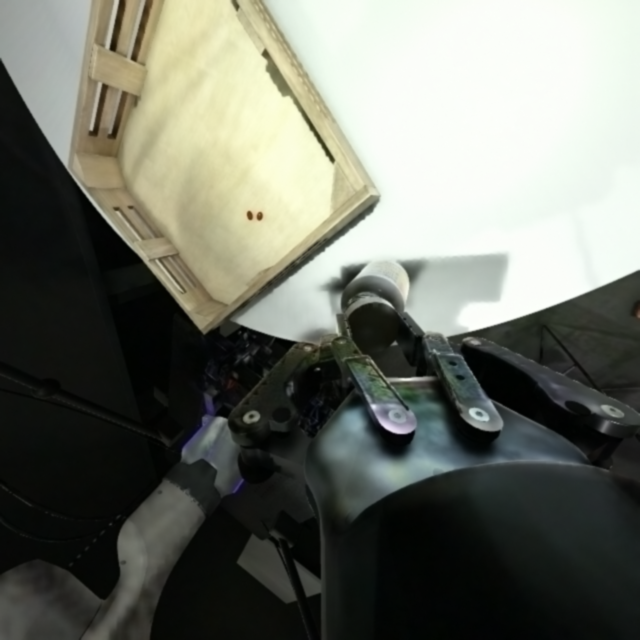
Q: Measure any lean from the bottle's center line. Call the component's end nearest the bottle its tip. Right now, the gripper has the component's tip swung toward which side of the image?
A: Left

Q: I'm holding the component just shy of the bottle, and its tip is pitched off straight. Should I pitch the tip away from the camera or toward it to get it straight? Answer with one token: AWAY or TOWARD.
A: TOWARD

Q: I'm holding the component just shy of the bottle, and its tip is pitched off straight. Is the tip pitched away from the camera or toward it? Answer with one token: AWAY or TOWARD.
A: AWAY

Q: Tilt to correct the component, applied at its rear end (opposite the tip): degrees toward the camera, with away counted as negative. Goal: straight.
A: -11°

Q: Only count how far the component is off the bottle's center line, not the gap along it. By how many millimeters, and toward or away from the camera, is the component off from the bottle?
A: 5.7 mm toward the camera.

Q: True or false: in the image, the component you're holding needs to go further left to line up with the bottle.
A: True
